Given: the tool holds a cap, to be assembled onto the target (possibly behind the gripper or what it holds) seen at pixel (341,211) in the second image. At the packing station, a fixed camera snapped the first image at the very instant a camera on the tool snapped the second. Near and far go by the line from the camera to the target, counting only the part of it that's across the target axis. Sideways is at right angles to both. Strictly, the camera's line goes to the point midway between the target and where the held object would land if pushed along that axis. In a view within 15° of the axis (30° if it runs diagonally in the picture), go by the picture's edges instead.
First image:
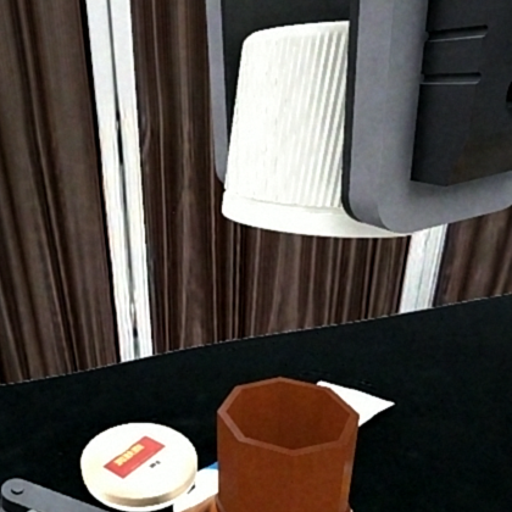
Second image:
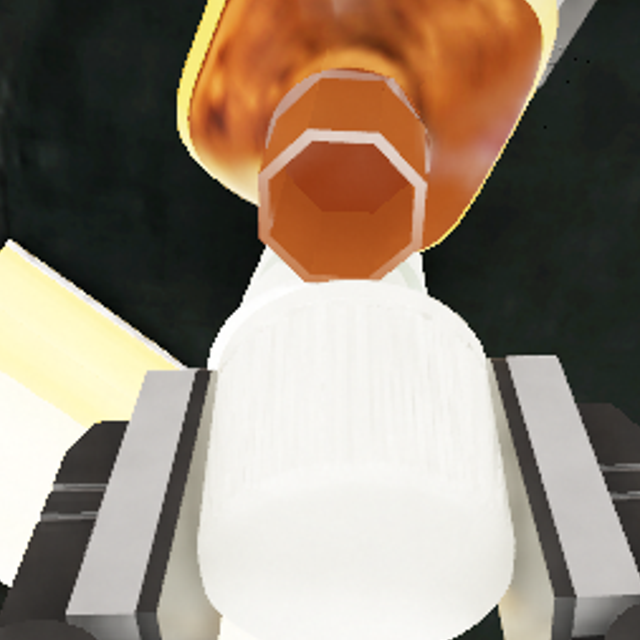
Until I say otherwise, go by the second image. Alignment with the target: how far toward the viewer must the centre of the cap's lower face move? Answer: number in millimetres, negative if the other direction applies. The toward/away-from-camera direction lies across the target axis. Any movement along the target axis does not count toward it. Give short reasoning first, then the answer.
The second image: leading end at [352, 387], target at [341, 211]
The first image: leading end at [318, 217], target at [285, 412]
Let g be the gap along the axis, d the offset away from the second image's camera, and s the offset to the right in the second image
s ≈ 3.5 mm
In the second image it looks 18.3 mm out along the axis: 0.4 g + 0.91 d - 0.03 s = 18.3
In the first image it looks 30.6 mm out along the axis: 0.81 g + 0.26 d + 0.52 s = 30.6
Solving: g = 33.8 mm, d = 5.4 mm
Answer: 5.4
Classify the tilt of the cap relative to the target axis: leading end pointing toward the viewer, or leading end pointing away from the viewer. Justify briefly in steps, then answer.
Leading end at [352, 387]
20 mm back along its center line: [355, 533]
If it were straight, that would be at [342, 507]
The difference has a component of 26.3 px away from the viewer
At about 8.19 px/mm, that's 26.3 / 8.19 = 3.2 mm
Its back end leans asin(3.2 / 20) = 9° that way, so its leading end points toward the viewer
Answer: Toward
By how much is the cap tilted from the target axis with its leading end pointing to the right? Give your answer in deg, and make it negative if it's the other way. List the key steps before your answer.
Leading end at [352, 387]
20 mm back along its center line: [355, 533]
If it were straight, that would be at [342, 507]
The difference has a component of 16.2 px to the right
At about 10.81 px/mm, that's 16.2 / 10.81 = 1.5 mm
Its back end leans asin(1.5 / 20) = 4° that way, so its leading end points to the left
Answer: -4
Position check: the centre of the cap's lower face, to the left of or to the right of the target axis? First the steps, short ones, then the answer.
Leading end at [352, 387], target at [341, 211]
Gap along the axis ≈ 33.7 mm
Pushed straight on, it lands at [364, 250]
Its miss has a component of 26.6 px to the right
Scale that way ≈ 7.53 px/mm
Offset = 26.6 / 7.53 = 3.5 mm
Answer: Right
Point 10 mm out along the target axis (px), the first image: [288, 364]
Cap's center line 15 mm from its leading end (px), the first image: [339, 112]
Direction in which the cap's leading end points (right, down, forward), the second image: [-0.02, -0.70, 0.71]
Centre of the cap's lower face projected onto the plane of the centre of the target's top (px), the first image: [304, 396]
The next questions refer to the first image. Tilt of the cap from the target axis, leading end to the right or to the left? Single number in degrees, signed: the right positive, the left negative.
-6
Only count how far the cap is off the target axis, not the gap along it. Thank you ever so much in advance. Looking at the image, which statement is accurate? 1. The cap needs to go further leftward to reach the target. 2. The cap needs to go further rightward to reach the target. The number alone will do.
1
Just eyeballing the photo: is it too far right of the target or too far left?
It's too far right.
